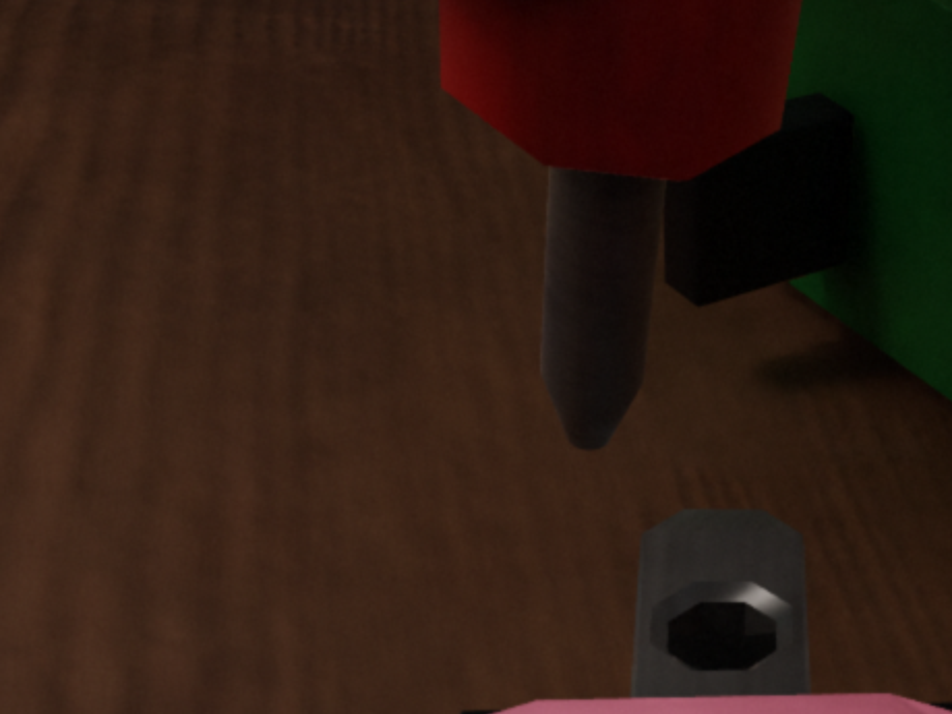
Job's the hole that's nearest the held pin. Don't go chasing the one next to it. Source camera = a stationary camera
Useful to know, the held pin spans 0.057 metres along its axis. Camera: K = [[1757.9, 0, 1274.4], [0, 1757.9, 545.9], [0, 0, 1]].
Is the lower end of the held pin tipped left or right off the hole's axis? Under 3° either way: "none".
left
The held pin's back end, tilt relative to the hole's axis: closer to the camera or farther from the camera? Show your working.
If it were straight, the held pin would be seen about 55° from end-on
It's seen about 40° from end-on
Its back end leans 55 - 40 = 15° closer to the camera, so its lower end points farther from the camera
So: closer
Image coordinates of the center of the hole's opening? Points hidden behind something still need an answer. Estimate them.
(722, 625)
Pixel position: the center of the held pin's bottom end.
(588, 436)
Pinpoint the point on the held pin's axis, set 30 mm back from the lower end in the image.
(619, 32)
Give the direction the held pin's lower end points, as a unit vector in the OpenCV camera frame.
[-0.34, 0.59, 0.73]
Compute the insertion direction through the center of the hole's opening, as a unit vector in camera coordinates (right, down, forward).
[-0.19, 0.78, 0.59]
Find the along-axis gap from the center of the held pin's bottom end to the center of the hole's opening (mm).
15.4 mm
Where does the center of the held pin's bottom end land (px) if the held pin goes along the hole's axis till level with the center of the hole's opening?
(598, 631)
